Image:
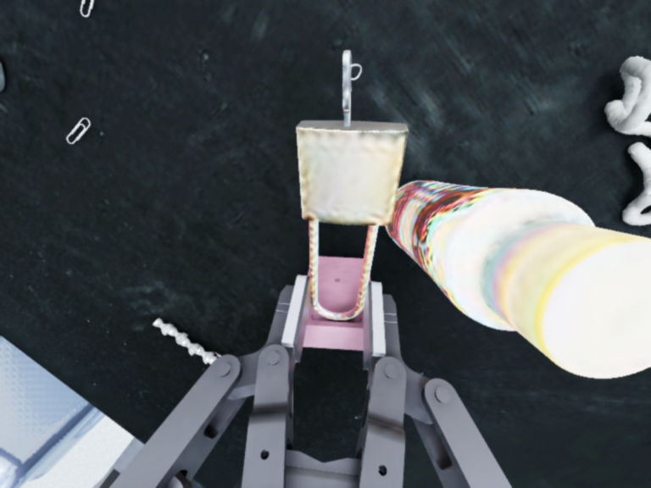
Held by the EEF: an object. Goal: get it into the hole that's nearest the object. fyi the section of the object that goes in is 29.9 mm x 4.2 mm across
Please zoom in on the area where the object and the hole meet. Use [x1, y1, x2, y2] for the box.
[190, 110, 480, 400]
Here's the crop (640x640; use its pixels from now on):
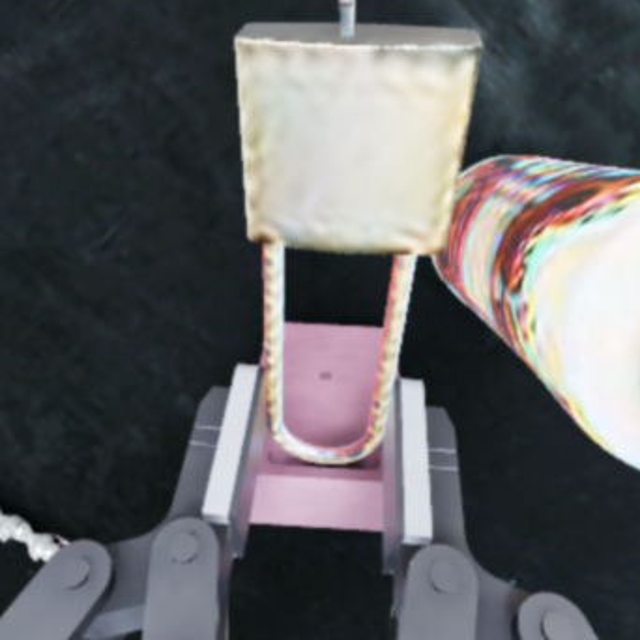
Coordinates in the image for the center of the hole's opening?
[323, 459]
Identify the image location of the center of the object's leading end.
[323, 460]
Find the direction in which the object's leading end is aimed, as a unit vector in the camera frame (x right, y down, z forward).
[0.00, 0.79, 0.61]
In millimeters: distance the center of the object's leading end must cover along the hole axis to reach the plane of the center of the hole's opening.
5 mm
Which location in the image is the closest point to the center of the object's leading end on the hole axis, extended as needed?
[324, 446]
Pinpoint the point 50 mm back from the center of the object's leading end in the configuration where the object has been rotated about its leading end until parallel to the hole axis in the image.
[334, 299]
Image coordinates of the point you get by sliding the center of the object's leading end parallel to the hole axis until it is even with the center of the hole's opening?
[322, 473]
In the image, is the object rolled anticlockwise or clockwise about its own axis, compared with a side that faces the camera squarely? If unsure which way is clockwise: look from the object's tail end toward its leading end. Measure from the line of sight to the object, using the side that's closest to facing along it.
Clockwise
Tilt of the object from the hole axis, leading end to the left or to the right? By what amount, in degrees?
Right, 1.1°
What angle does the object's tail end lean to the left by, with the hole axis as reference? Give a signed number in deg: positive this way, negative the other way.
1.1
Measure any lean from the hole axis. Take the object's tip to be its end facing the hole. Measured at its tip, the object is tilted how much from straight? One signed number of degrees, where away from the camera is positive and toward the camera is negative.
+6.6°
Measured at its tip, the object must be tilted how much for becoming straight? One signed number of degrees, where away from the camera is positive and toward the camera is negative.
-6.6°
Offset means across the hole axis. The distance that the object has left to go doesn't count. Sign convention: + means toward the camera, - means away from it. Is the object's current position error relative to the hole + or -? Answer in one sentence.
The error is +.
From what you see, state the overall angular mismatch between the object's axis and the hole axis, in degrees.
6.7°
